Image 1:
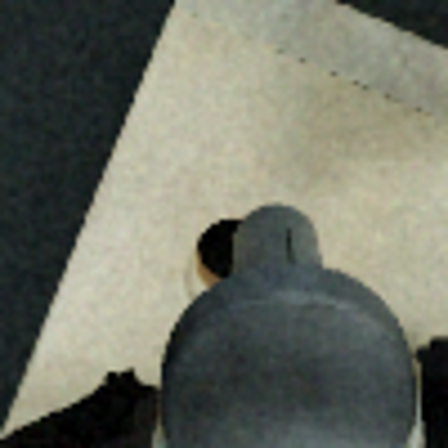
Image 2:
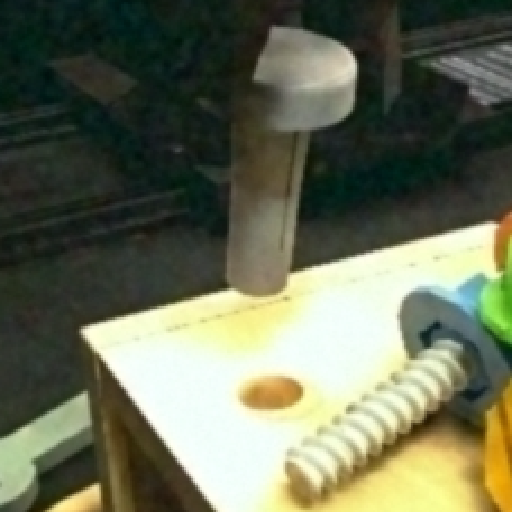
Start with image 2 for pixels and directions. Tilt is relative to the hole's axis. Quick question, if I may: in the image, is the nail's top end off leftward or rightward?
It is off 7° rightward.
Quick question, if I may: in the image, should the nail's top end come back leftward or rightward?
It should come back 7° leftward.
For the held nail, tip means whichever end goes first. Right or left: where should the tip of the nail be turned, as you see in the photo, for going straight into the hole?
right
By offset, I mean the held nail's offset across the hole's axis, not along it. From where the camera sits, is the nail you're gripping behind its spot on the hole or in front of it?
Behind
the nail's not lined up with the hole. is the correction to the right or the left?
to the right
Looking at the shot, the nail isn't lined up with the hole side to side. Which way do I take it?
Right
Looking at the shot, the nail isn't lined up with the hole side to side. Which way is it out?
Left
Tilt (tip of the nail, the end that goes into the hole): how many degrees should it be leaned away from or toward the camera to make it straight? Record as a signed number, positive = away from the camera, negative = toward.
-6°
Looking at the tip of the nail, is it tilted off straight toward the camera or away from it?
Away
